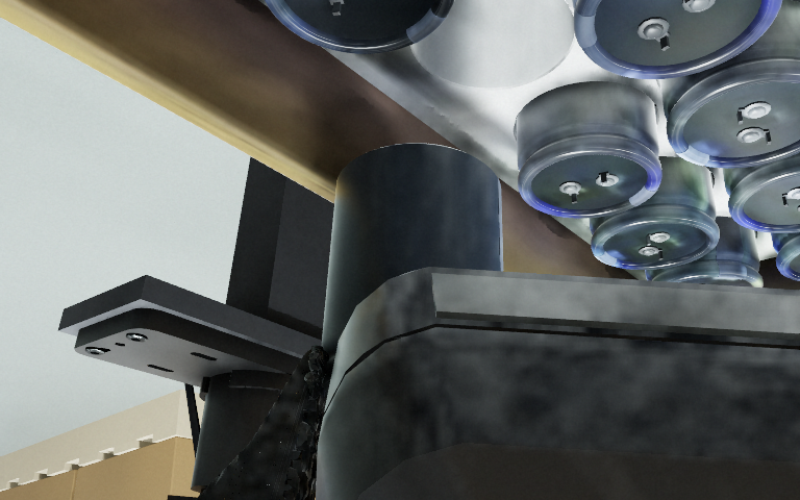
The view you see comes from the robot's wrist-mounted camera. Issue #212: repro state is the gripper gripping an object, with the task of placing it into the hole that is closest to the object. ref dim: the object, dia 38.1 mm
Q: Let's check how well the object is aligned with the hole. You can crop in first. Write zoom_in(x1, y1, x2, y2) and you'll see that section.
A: zoom_in(150, 0, 640, 490)
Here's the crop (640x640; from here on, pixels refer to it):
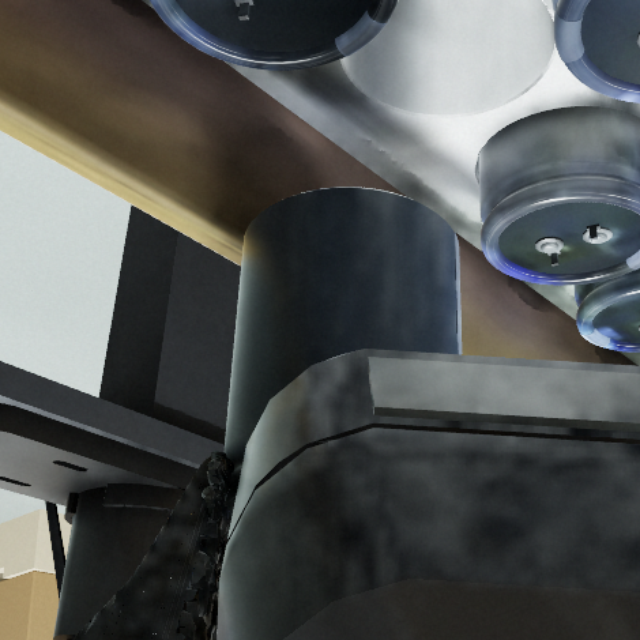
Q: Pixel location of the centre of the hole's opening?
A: (446,49)
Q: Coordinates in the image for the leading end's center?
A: (350,245)
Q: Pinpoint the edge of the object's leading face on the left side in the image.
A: (244,244)
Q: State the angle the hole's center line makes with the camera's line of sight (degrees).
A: 48 degrees
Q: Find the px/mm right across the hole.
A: 5.4
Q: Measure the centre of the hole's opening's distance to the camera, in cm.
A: 18.5 cm
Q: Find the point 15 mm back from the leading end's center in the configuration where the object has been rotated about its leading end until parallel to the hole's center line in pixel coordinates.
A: (347,320)
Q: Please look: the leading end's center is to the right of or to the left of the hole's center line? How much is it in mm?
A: Left, 16.4 mm
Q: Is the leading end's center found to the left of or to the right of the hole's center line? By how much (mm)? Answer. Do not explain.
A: Left, 16.4 mm
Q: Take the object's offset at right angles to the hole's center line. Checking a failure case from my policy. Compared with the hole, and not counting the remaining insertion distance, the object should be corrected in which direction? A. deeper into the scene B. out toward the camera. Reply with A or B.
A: B
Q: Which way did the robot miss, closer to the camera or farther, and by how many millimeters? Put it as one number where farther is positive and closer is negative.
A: +9.6 mm
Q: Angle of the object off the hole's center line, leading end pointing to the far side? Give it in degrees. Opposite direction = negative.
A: 1
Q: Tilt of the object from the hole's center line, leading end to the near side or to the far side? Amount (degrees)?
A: Far side, 1 degree
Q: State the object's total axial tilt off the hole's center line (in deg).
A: 2 degrees
